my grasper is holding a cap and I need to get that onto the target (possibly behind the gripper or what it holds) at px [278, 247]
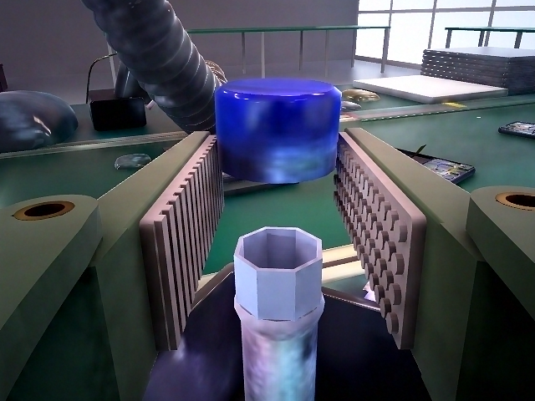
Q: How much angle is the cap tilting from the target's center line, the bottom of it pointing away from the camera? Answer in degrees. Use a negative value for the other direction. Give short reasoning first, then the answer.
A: If it were straight, the cap would be seen about 71° from end-on
It's seen about 71° from end-on
Its tail end leans 71 - 71 = 0°
Answer: 0
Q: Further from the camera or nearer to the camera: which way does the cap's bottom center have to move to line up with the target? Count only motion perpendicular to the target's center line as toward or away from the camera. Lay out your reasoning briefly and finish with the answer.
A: Bottom at [276, 161], target at [278, 247]
Gap along the axis ≈ 27.6 mm
Pushed straight on, it lands at [277, 244]
Its miss has a component of 2.9 px further from the camera
Scale that way ≈ 1.61 px/mm
Offset = 2.9 / 1.61 = 1.8 mm
Answer: Nearer
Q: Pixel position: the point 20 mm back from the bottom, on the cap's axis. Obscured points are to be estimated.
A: [277, 91]
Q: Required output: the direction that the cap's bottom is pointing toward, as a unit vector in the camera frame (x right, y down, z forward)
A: [0.00, 0.91, 0.41]
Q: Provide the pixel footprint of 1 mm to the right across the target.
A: 3.2
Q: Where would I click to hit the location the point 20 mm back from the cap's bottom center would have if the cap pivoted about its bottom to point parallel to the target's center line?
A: [276, 91]
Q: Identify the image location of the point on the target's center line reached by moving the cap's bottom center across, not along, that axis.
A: [278, 163]
